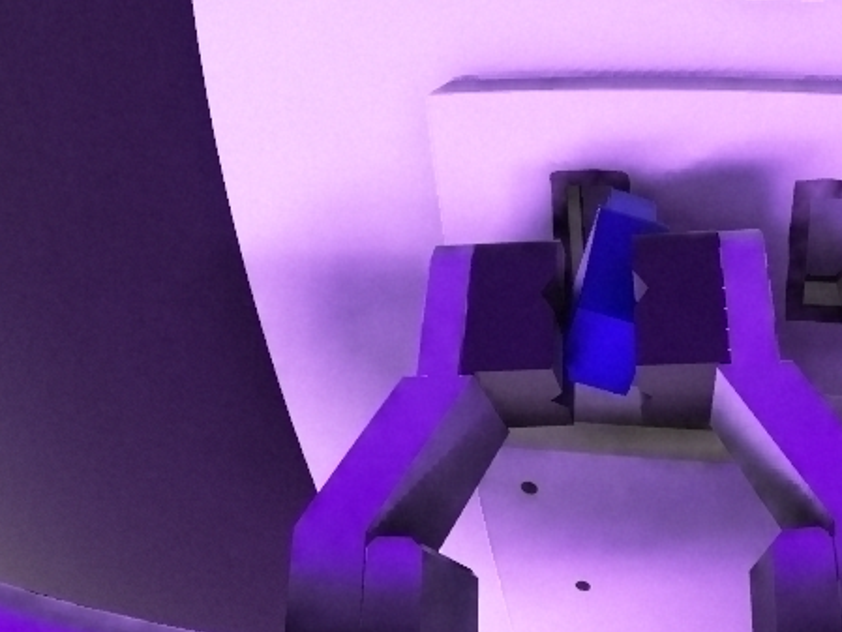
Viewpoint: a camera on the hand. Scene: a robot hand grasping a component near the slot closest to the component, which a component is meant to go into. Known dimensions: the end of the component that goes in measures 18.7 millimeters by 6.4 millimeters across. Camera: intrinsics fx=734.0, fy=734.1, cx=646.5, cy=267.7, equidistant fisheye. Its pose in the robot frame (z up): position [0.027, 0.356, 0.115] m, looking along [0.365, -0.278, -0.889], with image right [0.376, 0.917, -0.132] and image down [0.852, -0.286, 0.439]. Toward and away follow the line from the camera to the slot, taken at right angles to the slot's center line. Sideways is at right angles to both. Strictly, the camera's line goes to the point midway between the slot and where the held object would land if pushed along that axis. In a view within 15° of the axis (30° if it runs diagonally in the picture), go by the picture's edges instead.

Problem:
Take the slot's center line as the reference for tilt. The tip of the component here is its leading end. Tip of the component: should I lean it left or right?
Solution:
Right.
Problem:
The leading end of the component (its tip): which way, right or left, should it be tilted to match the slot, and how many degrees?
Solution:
Right, 7°
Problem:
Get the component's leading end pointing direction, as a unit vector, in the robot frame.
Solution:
[-0.06, -0.11, -0.99]
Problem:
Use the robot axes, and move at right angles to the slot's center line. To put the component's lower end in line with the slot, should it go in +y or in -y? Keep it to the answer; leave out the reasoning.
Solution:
-y
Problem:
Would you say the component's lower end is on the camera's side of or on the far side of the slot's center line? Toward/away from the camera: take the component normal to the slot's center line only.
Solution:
Camera's side
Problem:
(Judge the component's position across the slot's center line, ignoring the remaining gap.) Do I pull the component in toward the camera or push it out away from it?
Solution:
Push it out away from the camera, 2.6 mm.
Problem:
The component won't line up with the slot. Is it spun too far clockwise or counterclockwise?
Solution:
It's spun 20° too far clockwise.
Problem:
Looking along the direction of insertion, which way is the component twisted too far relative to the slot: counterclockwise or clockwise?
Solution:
clockwise
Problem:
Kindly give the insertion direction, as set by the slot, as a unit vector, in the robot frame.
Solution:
[0.00, 0.00, -1.00]
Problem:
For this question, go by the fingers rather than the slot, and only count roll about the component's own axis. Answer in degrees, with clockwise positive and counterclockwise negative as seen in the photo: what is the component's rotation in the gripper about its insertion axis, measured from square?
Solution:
+21°
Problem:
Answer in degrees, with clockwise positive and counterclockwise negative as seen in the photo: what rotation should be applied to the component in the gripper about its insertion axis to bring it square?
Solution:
-21°
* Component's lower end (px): (613, 251)
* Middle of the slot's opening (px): (592, 245)
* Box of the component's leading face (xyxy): [574, 187, 654, 310]
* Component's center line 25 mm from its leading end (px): (603, 344)
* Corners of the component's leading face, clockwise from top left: (611, 187), (654, 201), (615, 310), (574, 298)
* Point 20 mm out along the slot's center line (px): (562, 309)
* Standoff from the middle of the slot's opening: 4.2 mm
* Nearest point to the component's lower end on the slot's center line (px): (587, 256)
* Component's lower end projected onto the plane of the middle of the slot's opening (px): (618, 239)
